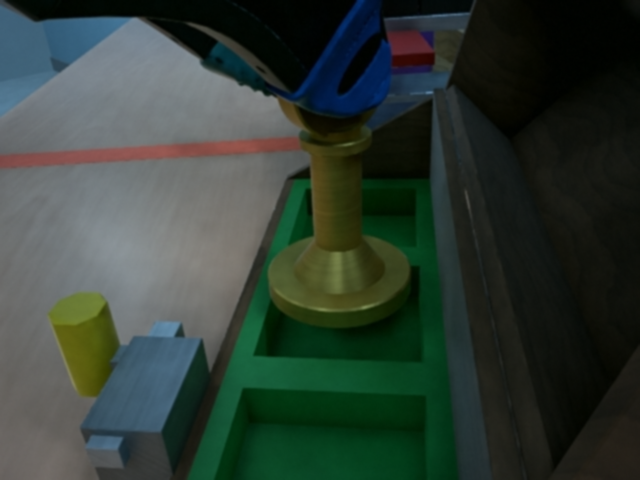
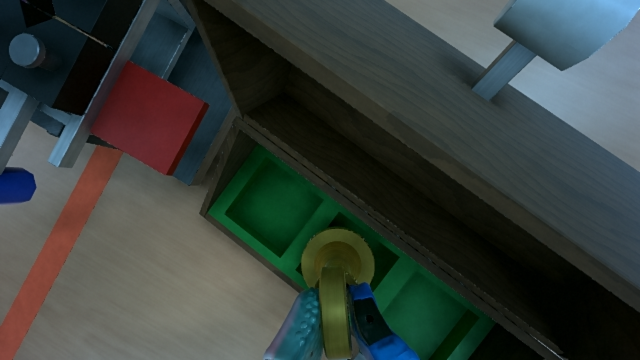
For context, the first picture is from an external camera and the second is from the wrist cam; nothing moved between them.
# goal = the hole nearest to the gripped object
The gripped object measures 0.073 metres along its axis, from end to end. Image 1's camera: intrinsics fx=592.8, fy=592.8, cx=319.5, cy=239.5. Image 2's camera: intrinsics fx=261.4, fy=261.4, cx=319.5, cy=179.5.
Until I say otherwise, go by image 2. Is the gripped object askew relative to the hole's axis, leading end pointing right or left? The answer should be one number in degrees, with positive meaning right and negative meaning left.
0
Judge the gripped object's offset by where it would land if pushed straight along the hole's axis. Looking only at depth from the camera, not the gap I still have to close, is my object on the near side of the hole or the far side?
It's on the near side.
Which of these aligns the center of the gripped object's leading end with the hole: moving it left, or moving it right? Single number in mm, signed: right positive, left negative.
5.1
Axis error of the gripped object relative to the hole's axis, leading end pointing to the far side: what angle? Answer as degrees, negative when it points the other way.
1
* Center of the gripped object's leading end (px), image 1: (339, 284)
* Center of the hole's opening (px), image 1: (344, 306)
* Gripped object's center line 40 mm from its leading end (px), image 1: (335, 153)
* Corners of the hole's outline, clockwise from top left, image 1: (281, 263), (420, 265), (425, 363), (251, 356)
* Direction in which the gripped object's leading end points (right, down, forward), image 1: [0.04, 0.87, 0.50]
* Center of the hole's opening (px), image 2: (346, 263)
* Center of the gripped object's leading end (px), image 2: (337, 262)
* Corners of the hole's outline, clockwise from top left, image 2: (339, 210), (400, 257), (354, 317), (294, 270)
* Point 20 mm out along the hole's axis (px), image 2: (347, 275)
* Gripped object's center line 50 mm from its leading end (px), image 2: (336, 298)
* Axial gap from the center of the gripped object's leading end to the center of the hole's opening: 3.7 mm
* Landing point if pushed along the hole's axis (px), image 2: (337, 260)
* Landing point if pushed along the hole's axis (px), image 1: (340, 295)
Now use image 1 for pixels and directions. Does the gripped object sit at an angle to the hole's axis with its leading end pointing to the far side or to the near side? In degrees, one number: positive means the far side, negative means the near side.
-1
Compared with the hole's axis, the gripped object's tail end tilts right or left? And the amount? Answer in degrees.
Right, 1°
